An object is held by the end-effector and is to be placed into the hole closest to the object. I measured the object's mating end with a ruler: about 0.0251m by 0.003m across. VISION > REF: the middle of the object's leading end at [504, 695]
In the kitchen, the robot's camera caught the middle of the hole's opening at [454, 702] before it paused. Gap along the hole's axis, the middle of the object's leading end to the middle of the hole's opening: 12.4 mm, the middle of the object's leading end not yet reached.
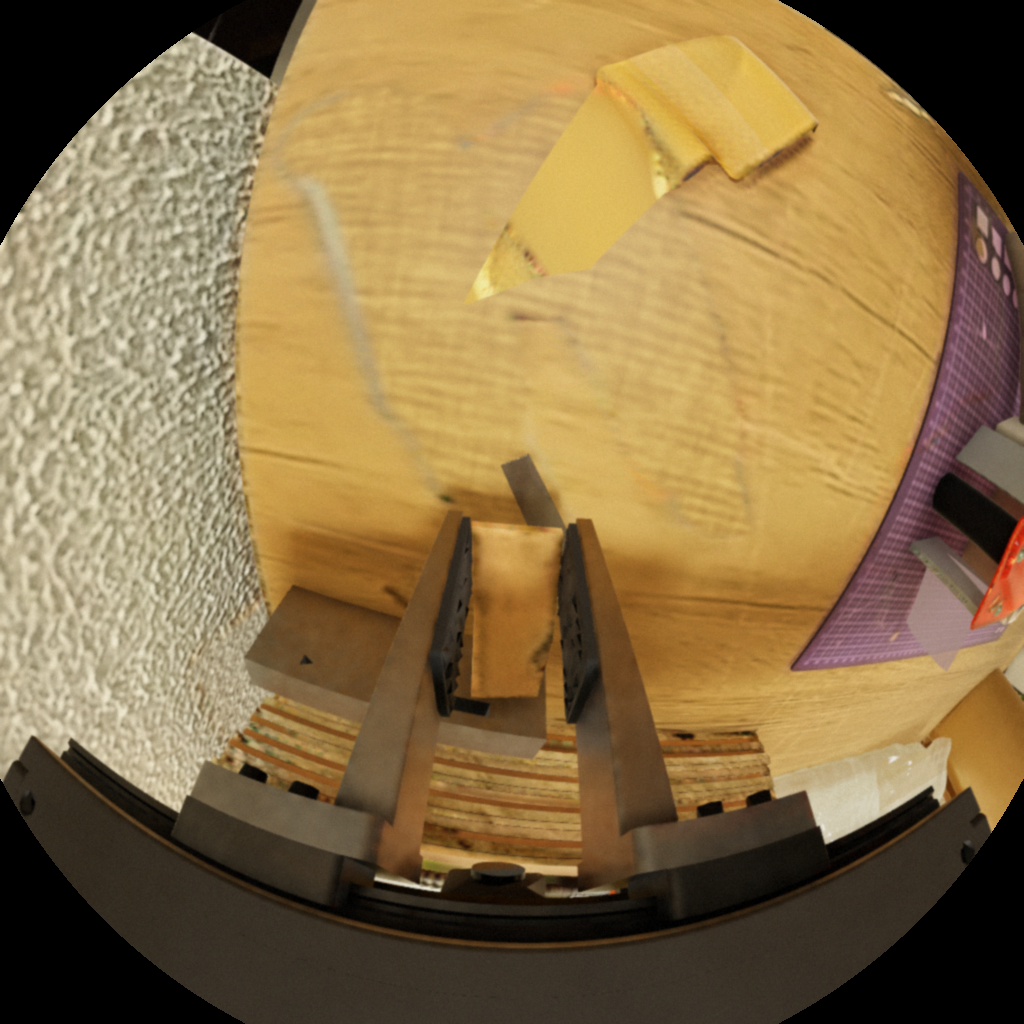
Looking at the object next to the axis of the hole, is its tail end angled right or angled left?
left
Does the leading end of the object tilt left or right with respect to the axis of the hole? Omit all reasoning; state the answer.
right
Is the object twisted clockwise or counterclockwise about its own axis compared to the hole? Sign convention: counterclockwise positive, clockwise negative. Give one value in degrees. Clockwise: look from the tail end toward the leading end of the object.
+7.4
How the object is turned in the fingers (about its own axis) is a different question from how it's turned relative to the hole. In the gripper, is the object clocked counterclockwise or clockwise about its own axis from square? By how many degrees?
counterclockwise, 6.7°
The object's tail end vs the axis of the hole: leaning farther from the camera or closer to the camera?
closer
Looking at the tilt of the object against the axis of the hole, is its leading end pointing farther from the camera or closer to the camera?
farther
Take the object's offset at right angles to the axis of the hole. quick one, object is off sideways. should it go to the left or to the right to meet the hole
to the left
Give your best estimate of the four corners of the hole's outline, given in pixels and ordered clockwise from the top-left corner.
[419, 688], [490, 703], [489, 716], [416, 701]
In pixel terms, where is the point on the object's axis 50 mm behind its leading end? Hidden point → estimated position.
[514, 599]
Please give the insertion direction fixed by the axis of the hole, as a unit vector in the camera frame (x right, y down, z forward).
[-0.26, 0.84, 0.48]
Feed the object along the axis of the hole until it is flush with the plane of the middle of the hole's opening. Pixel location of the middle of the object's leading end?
[496, 711]
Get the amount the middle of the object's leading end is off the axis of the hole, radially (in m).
0.017 m
